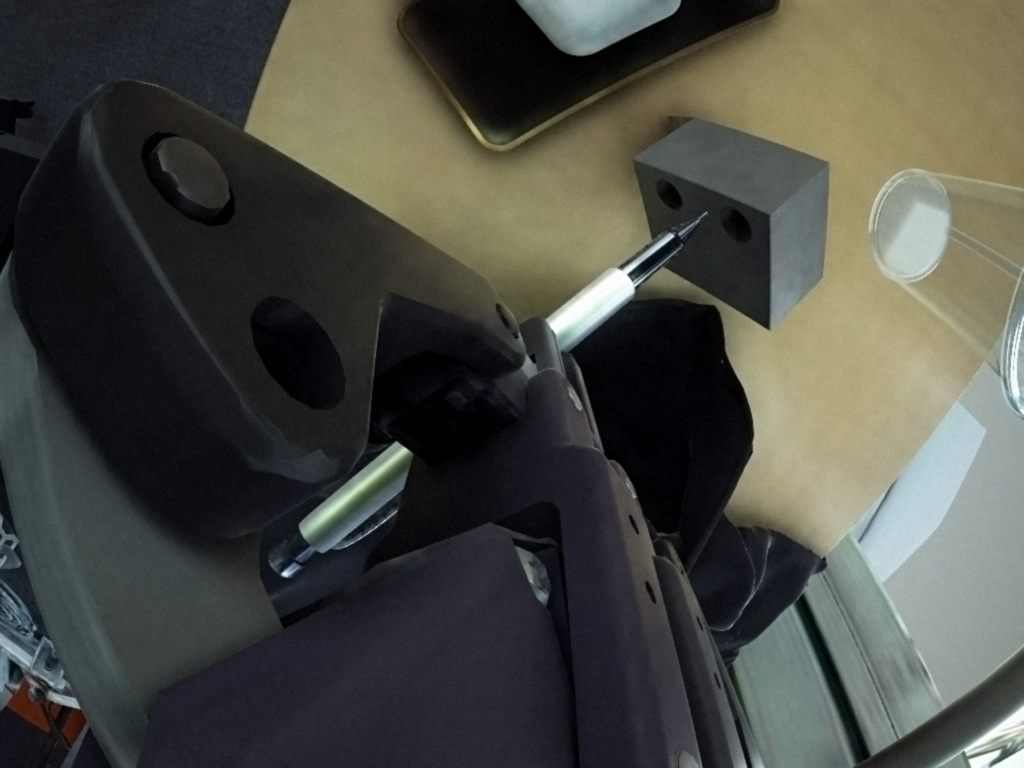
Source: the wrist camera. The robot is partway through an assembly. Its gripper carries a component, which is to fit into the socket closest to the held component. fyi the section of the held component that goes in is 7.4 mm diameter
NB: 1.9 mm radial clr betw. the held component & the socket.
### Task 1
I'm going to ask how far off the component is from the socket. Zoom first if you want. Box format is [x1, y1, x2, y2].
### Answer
[620, 130, 790, 300]
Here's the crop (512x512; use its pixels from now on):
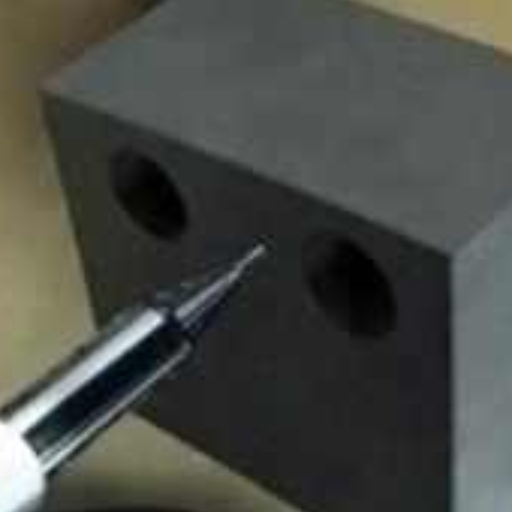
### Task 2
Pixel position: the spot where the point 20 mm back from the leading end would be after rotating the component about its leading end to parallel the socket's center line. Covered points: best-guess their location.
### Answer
[118, 364]
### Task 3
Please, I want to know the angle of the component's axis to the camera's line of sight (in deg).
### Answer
54 deg
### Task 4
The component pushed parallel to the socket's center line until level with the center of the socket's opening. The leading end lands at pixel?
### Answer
[318, 206]
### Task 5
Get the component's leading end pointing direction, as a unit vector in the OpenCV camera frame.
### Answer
[0.76, -0.63, 0.13]
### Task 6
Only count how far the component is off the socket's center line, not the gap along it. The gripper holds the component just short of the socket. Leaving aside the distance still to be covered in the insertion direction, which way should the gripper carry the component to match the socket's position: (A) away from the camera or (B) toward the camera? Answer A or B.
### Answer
A
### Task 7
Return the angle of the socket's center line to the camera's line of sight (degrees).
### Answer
53 deg
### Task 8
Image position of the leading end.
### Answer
[261, 251]
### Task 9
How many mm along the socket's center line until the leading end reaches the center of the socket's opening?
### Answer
8.9 mm
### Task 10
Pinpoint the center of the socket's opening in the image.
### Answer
[347, 285]
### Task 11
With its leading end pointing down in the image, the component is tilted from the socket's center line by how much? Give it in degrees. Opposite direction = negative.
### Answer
-1
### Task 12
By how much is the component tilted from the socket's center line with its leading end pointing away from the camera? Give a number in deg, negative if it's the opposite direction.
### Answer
1
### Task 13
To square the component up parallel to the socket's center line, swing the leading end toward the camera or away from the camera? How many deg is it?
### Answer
toward, 1 deg
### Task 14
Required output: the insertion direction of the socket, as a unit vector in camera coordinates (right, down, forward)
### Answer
[0.77, -0.62, 0.11]
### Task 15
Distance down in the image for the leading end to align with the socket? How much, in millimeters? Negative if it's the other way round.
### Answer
7.7
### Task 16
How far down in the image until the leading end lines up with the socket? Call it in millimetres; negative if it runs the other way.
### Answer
7.7
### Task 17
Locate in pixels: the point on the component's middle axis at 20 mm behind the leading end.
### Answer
[122, 365]
